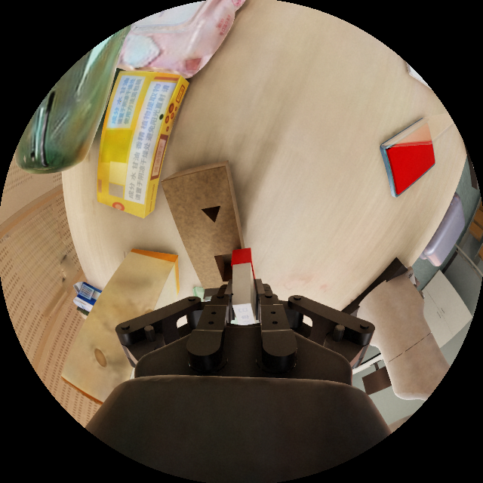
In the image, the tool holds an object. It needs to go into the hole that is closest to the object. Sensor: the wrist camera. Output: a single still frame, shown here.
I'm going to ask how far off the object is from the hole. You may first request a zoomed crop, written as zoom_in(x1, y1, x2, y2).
zoom_in(180, 190, 320, 330)
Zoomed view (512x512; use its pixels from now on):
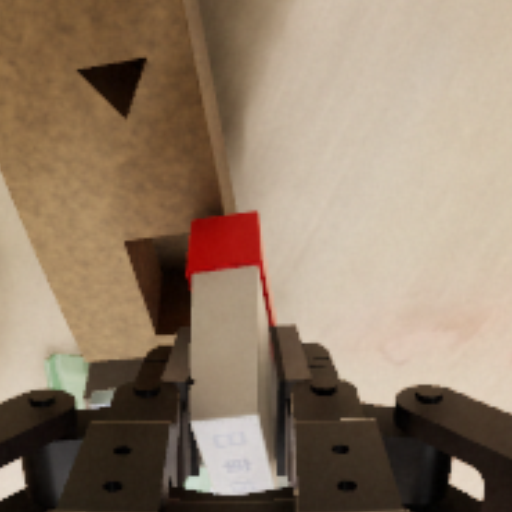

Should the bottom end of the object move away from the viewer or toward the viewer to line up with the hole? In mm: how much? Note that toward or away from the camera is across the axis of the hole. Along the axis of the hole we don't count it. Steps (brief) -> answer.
Leading end at [235, 270], hole at [173, 288]
Gap along the axis ≈ 3.7 mm
Pushed straight in, it lands at [235, 262]
Its miss has a component of 28.4 px toward the viewer
Scale that way ≈ 2.56 px/mm
Offset = 28.4 / 2.56 = 11.1 mm
So: Away, 11.1 mm

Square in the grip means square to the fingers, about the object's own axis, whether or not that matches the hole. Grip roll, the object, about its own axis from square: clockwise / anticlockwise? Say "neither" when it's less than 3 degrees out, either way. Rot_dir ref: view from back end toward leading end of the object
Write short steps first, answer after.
Across its leading end, its midline runs from [203, 274] to [268, 266]
Square in the fingers, that would run from [203, 271] to [268, 269]
So it's rolled about 8° anticlockwise
So: Anticlockwise

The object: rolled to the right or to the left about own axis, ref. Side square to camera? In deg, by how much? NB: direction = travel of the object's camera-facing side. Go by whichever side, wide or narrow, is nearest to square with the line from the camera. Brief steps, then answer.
Across its leading end, its midline runs from [203, 274] to [268, 266]
Square to the camera, that would run from [203, 271] to [268, 270]
So it's rolled about 9° to the left
So: Left, 9 degrees

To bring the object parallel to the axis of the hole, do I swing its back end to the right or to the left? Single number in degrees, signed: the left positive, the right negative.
-1

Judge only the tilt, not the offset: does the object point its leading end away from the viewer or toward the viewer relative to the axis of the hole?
Away

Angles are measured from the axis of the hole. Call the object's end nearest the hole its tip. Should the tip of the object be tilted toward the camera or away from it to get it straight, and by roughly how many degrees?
Toward the camera, 4°

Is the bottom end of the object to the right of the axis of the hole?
Yes

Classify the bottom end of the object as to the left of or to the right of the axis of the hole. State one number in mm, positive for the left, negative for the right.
-17.6

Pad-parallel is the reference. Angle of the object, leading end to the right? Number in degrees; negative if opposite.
-1
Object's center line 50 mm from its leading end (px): [237, 411]
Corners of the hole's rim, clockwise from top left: [123, 240], [194, 232], [218, 329], [156, 336]
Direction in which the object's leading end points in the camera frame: [0.01, -0.50, 0.86]
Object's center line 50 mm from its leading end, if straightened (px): [239, 420]
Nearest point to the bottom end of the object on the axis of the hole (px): [173, 297]
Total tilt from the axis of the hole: 4 degrees
